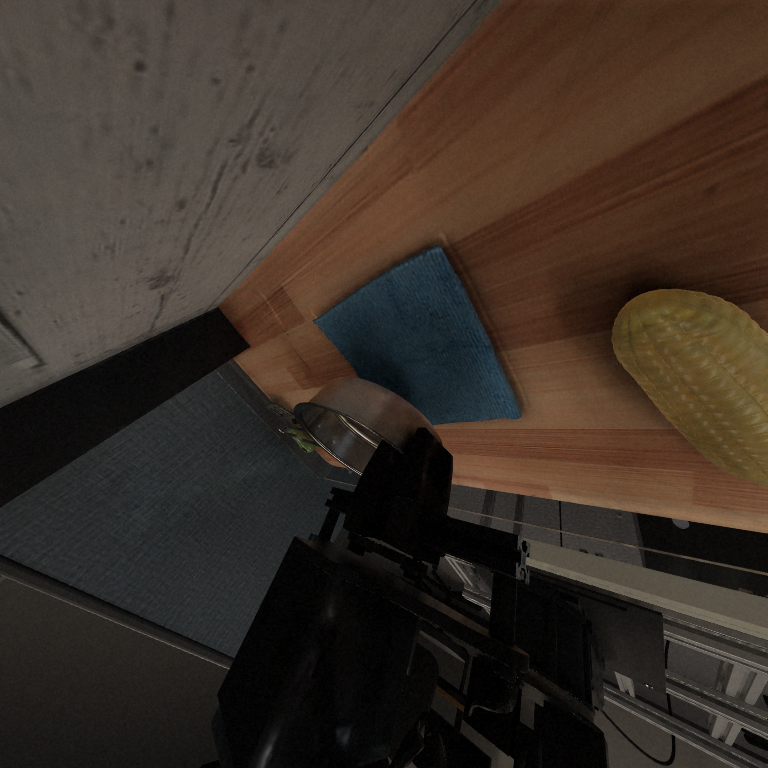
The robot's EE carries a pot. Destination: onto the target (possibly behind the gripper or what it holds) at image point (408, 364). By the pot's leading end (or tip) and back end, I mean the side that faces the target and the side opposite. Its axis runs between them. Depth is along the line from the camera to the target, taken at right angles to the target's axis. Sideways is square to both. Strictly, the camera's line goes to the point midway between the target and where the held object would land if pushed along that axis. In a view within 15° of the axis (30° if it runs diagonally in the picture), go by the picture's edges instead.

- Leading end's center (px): (382, 421)
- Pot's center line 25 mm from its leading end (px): (362, 452)
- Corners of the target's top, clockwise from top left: (312, 320), (436, 231), (524, 419), (394, 429)
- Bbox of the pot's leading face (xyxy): [330, 375, 442, 458]
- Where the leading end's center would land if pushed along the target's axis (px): (399, 394)
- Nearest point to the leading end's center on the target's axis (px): (389, 391)
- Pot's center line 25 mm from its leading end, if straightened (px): (363, 450)
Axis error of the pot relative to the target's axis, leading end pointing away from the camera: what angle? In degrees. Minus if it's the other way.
-8
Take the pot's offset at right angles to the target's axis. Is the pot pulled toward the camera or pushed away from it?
pushed
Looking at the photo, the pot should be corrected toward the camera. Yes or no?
Yes
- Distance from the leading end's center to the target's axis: 32 mm
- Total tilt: 8 degrees
